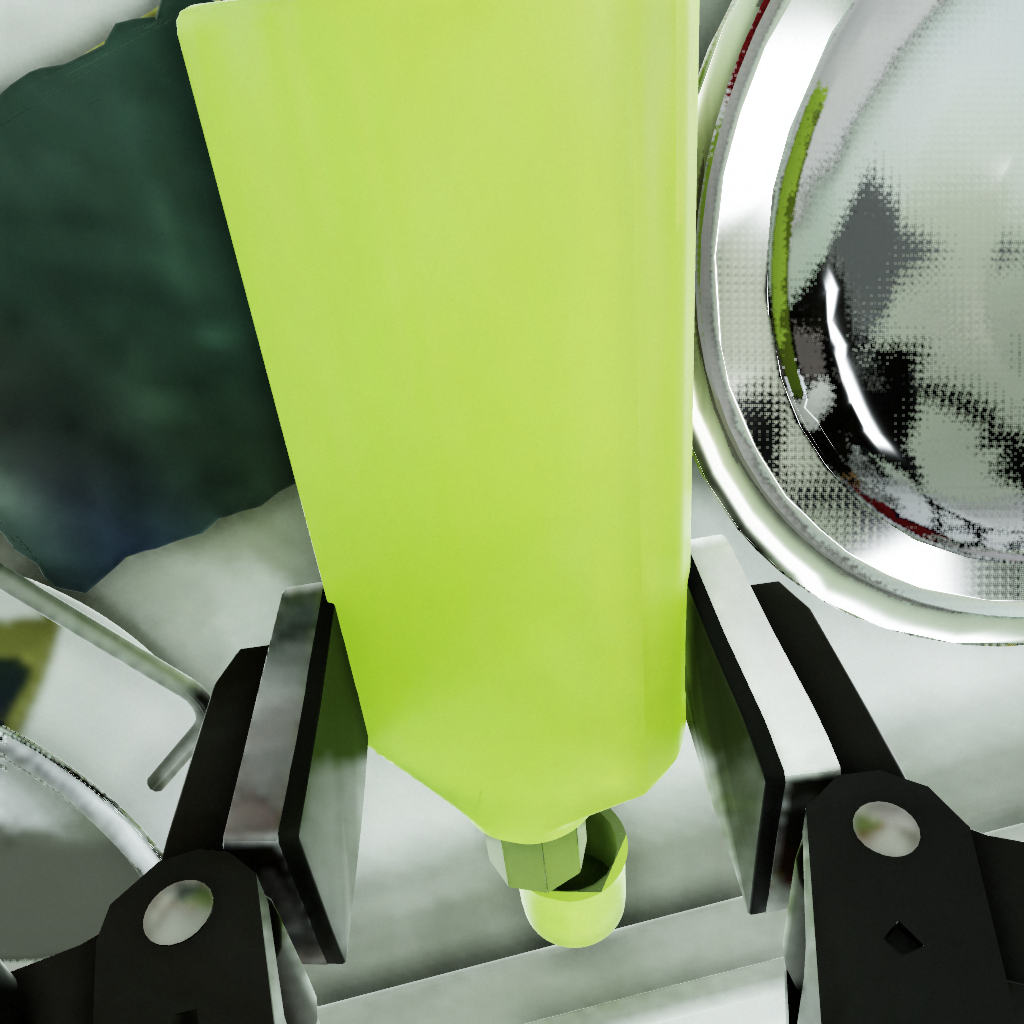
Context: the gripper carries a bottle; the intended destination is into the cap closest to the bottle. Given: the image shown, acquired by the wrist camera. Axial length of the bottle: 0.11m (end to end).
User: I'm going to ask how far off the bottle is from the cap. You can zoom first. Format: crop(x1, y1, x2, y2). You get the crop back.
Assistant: crop(200, 474, 750, 1024)
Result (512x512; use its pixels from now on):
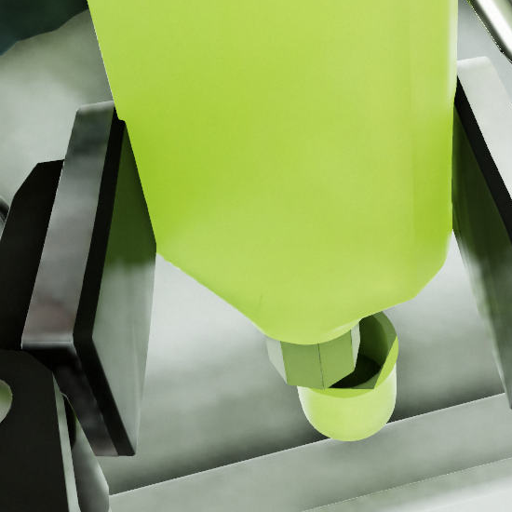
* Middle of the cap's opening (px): (342, 345)
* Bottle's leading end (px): (314, 349)
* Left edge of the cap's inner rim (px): (296, 351)
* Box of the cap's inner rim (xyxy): [297, 305, 388, 388]
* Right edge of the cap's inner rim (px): (387, 339)
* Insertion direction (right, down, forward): [0.10, 0.79, 0.60]
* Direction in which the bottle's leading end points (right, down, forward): [0.10, 0.84, 0.53]
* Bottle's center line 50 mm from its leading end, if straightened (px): (279, 117)
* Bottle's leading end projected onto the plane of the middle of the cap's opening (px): (321, 394)

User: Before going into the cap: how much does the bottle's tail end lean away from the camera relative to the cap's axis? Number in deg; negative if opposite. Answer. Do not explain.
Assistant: 5

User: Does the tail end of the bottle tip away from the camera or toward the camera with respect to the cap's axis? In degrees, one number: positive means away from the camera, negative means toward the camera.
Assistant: 5

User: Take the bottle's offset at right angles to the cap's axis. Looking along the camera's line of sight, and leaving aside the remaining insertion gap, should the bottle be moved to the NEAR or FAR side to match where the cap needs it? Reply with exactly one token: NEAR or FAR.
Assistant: FAR

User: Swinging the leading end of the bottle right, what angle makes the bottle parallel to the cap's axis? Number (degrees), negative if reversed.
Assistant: 1

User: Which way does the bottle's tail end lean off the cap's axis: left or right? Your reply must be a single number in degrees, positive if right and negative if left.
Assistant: 1
